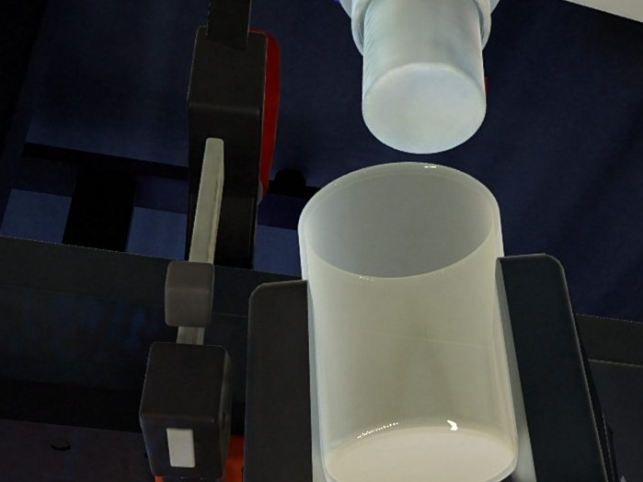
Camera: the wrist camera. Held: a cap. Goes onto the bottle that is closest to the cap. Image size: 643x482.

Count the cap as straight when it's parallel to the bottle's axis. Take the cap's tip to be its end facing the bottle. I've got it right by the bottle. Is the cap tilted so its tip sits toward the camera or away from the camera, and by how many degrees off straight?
Tip toward the camera, 4.8°

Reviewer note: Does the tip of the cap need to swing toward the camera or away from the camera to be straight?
The tip needs to swing 4.8° away from the camera.

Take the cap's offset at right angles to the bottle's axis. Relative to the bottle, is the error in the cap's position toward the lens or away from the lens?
Toward the lens

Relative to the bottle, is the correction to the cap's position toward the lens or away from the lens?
Away from the lens

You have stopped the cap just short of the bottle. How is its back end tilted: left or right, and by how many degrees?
Right, 3.3°

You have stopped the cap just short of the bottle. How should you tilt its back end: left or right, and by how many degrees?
Left, 3.3°

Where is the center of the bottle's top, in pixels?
(424, 112)

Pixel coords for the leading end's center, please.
(399, 225)

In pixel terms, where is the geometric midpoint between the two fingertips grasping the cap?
(408, 325)

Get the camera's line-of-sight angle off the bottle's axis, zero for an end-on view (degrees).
43.3

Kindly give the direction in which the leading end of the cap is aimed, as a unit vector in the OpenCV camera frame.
[-0.07, -0.83, 0.55]

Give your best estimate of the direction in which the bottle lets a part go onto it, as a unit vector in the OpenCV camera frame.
[-0.01, -0.79, 0.61]

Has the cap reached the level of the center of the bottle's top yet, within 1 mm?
no

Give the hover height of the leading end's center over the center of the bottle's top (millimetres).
23

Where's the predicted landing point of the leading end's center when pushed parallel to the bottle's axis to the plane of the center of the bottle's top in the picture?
(396, 94)

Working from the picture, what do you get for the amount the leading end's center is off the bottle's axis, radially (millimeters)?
5
